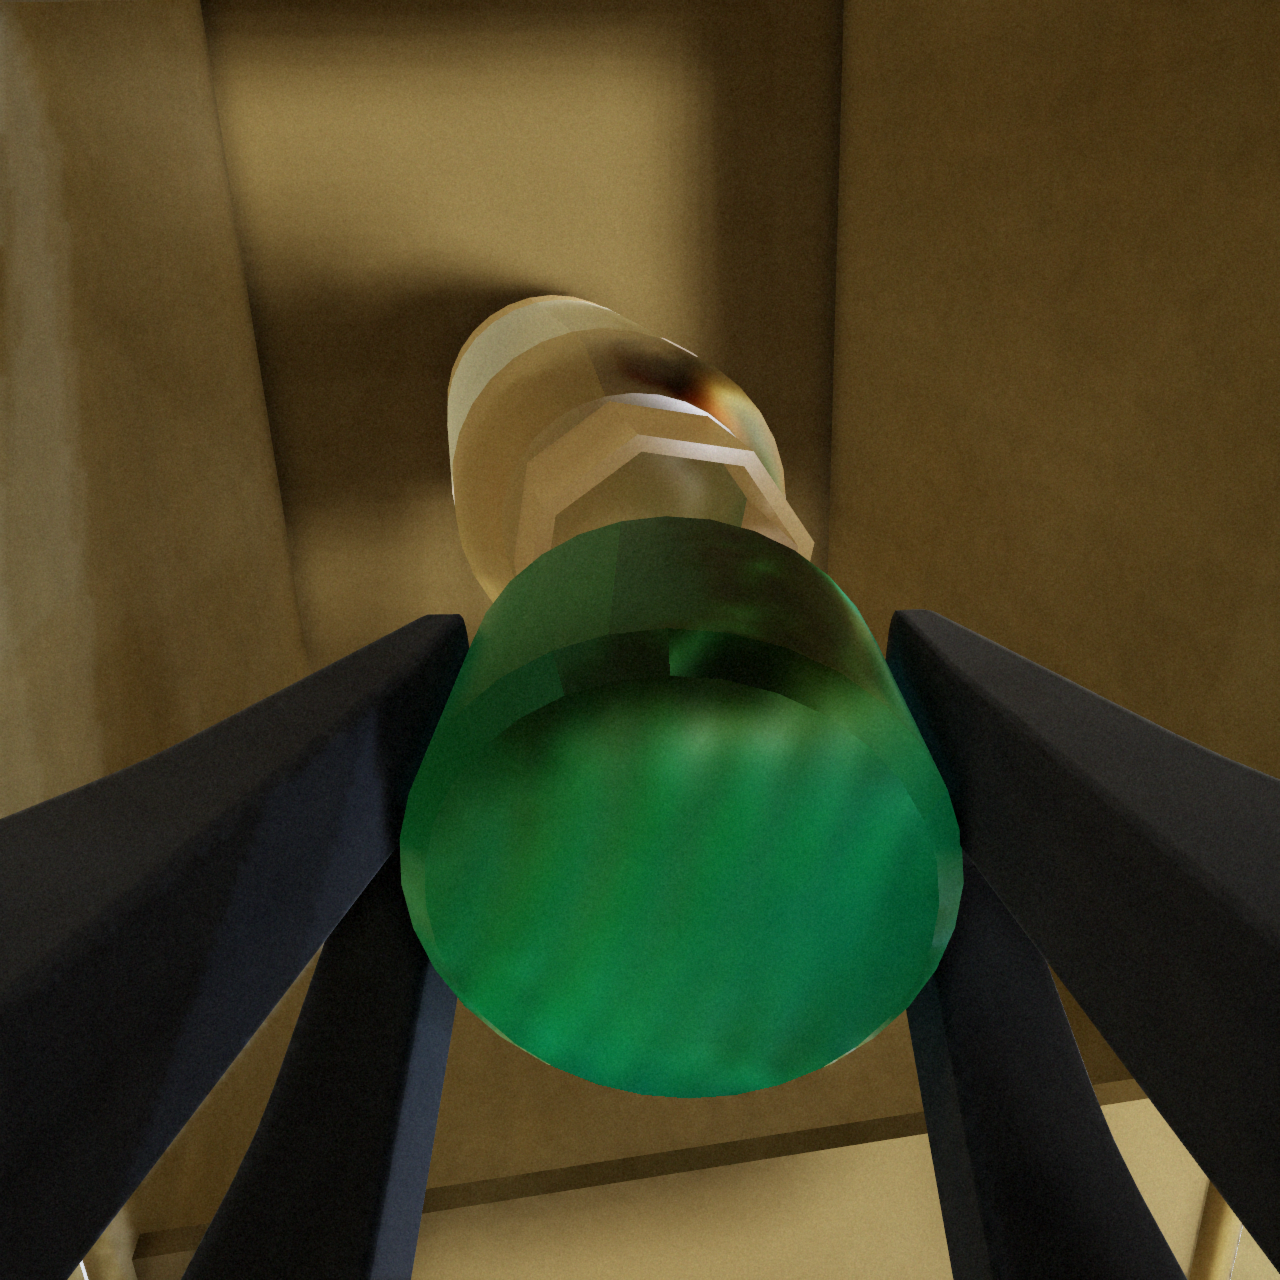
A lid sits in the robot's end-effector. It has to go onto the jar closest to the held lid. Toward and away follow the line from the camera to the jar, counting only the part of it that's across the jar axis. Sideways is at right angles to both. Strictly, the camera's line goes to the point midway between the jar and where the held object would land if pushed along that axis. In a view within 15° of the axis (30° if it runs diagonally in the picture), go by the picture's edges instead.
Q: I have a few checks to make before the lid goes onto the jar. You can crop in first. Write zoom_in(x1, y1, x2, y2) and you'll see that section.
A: zoom_in(310, 290, 990, 970)
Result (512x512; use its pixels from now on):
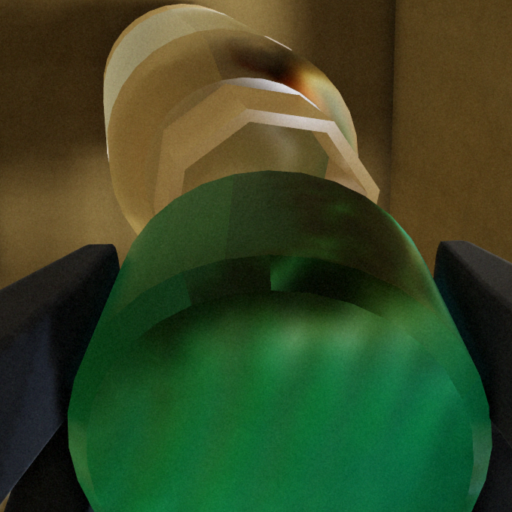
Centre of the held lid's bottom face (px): (274, 323)
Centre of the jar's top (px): (272, 219)
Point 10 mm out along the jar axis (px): (289, 248)
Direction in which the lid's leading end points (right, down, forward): [0.04, -0.38, 0.93]

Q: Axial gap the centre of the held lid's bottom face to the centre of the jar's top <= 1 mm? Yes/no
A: No
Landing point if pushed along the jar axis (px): (245, 255)
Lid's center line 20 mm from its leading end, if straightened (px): (322, 435)

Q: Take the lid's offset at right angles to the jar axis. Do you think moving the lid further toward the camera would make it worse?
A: No

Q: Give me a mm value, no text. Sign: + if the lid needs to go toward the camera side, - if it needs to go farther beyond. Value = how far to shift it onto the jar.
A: 2.6

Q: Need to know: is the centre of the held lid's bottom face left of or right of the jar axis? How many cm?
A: Left, 0.48 cm

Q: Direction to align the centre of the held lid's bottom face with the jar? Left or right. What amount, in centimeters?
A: Right, 0.48 cm

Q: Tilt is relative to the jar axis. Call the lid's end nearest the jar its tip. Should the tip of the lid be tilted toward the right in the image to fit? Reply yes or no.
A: no

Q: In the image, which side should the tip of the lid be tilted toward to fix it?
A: Left
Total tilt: 11°
